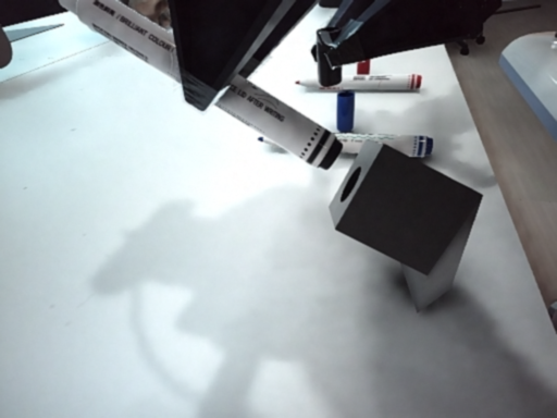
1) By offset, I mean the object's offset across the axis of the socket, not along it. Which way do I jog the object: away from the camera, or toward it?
away
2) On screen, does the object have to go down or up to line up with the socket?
Down
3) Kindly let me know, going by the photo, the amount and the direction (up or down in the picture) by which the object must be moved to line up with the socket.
Down, 6.7 mm
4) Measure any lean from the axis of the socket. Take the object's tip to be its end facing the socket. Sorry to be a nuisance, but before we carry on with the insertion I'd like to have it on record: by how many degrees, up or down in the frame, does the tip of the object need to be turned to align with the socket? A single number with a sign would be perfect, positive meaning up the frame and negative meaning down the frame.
+5°
